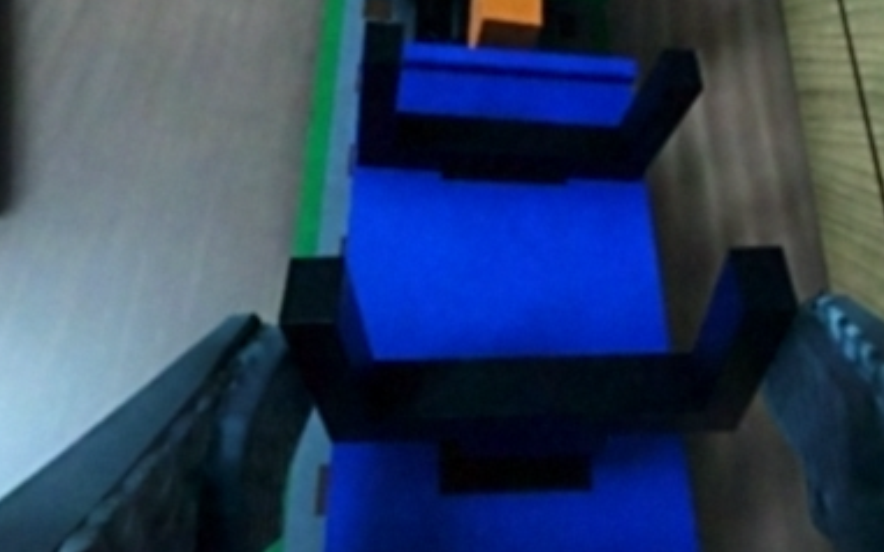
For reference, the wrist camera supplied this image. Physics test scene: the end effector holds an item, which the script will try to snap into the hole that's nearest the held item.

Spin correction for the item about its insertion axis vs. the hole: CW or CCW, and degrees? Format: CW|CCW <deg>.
CCW 2
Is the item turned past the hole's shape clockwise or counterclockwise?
clockwise
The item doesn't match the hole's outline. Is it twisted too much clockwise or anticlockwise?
clockwise
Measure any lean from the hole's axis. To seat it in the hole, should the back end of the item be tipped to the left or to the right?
right
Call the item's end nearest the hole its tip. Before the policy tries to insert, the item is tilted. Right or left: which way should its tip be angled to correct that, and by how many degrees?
Left, 11 degrees
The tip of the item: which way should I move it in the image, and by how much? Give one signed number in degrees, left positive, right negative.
11°
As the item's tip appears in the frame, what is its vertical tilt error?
Tip tilted down
